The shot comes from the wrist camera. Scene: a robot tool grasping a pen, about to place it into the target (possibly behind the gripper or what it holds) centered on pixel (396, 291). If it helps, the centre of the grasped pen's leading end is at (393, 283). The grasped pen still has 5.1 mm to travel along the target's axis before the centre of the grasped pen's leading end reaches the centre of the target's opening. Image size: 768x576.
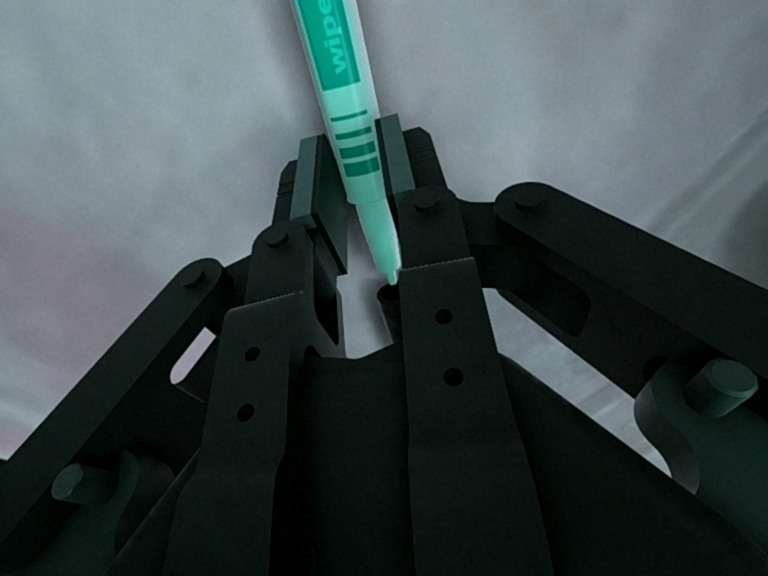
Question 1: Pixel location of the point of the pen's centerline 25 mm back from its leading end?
(379, 225)
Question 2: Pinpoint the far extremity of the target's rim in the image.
(394, 283)
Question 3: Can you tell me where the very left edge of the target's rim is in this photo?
(381, 295)
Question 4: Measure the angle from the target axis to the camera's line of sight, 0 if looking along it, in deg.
57
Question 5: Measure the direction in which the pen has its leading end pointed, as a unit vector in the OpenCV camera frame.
[0.21, 0.81, 0.55]
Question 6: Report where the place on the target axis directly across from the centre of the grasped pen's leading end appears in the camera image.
(393, 280)
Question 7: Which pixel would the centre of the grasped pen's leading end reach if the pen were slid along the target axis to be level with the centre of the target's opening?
(395, 294)
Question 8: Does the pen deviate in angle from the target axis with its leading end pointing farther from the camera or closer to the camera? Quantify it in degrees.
1 degree farther
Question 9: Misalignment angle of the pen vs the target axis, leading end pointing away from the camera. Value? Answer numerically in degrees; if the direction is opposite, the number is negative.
1
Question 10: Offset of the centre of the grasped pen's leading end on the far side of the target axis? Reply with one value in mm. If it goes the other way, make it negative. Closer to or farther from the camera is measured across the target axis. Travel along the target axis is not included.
-2.1
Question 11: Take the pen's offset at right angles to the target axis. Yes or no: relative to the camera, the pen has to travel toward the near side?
No
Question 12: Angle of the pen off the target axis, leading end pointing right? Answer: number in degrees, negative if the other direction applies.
0
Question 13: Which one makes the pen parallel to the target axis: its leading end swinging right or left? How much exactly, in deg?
0 degrees
